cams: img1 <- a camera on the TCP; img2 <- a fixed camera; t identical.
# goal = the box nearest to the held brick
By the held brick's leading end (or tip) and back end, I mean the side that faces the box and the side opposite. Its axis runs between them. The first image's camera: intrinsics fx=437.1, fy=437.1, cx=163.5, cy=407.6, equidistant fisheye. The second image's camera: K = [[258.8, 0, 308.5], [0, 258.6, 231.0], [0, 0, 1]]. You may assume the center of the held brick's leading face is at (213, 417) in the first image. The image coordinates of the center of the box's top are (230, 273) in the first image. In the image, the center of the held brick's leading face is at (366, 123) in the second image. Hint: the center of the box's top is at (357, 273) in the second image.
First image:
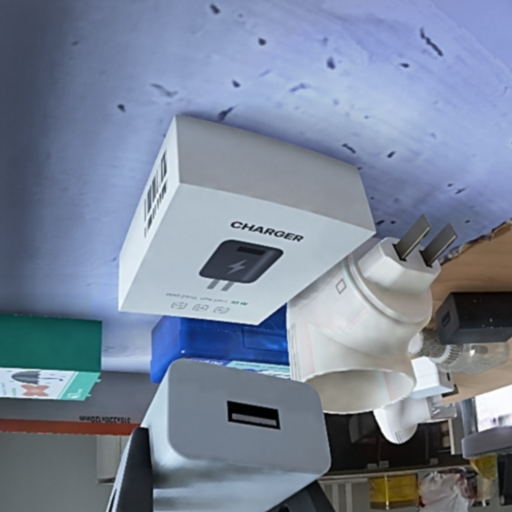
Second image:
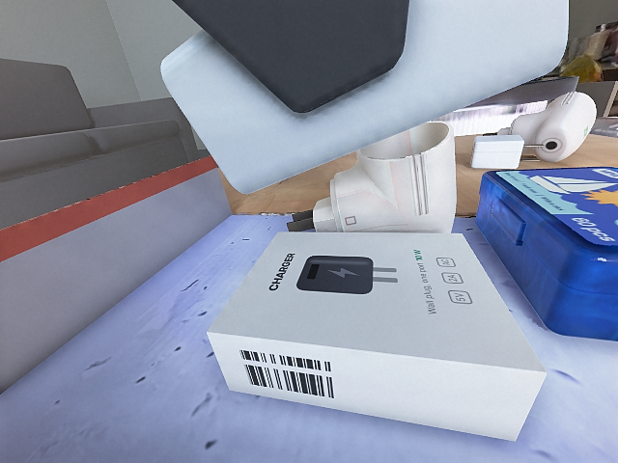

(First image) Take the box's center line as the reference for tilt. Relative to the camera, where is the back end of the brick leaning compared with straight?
Toward the camera
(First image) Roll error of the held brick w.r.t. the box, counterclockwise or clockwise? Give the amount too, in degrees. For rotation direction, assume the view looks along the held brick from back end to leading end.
1 degree counterclockwise
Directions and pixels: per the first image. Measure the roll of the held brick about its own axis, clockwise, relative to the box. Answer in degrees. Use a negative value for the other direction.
-1
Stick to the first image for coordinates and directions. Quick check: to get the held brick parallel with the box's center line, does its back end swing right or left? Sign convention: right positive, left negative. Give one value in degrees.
0
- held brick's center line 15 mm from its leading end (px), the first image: (215, 467)
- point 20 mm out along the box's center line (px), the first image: (235, 334)
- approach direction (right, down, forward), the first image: [-0.02, -0.98, 0.19]
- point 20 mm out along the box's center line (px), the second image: (356, 214)
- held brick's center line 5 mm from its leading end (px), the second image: (358, 99)
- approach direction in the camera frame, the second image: [0.11, 0.89, 0.45]
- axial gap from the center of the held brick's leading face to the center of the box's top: 4.4 cm
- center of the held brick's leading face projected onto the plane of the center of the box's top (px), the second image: (368, 288)
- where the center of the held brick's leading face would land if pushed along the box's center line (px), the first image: (205, 275)
